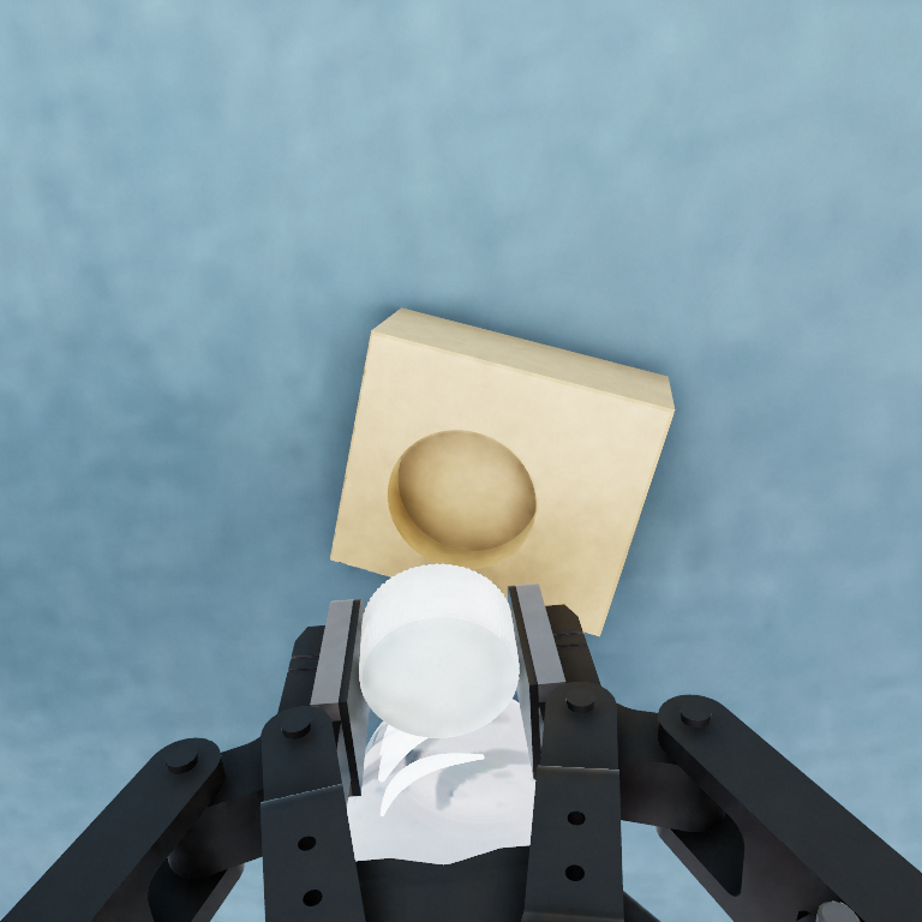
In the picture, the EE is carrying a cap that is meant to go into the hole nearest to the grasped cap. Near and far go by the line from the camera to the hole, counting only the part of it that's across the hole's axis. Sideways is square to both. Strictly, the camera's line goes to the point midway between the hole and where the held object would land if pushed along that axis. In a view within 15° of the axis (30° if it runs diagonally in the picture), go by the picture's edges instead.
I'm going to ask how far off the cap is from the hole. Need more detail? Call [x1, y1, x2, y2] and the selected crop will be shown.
[270, 340, 720, 790]
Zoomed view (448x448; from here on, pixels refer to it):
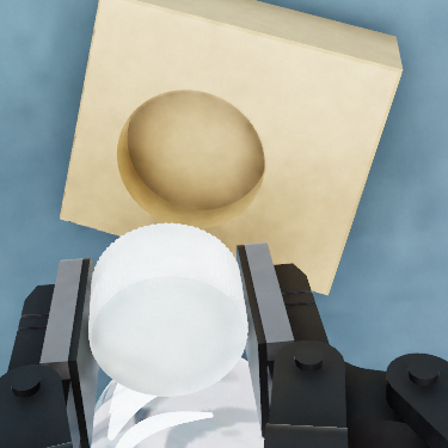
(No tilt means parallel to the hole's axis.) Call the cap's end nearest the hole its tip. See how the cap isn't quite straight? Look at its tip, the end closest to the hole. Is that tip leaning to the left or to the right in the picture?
Left
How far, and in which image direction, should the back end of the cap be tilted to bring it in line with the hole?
14° to the left
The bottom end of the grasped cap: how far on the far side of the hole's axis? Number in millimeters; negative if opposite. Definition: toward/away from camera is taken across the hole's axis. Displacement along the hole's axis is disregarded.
15
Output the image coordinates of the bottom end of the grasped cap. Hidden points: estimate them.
(166, 284)
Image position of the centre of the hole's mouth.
(189, 161)
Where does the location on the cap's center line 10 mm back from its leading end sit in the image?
(167, 314)
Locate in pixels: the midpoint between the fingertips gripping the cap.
(168, 302)
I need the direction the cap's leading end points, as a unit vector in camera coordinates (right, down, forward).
[-0.05, -0.45, 0.89]
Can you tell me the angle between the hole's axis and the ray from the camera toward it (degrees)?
25
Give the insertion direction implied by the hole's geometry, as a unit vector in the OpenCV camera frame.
[0.17, -0.34, 0.92]
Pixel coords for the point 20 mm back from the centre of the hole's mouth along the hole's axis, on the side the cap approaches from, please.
(174, 195)
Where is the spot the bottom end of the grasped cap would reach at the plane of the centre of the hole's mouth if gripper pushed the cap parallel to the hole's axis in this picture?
(191, 220)
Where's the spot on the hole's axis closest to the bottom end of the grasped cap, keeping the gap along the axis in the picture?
(164, 218)
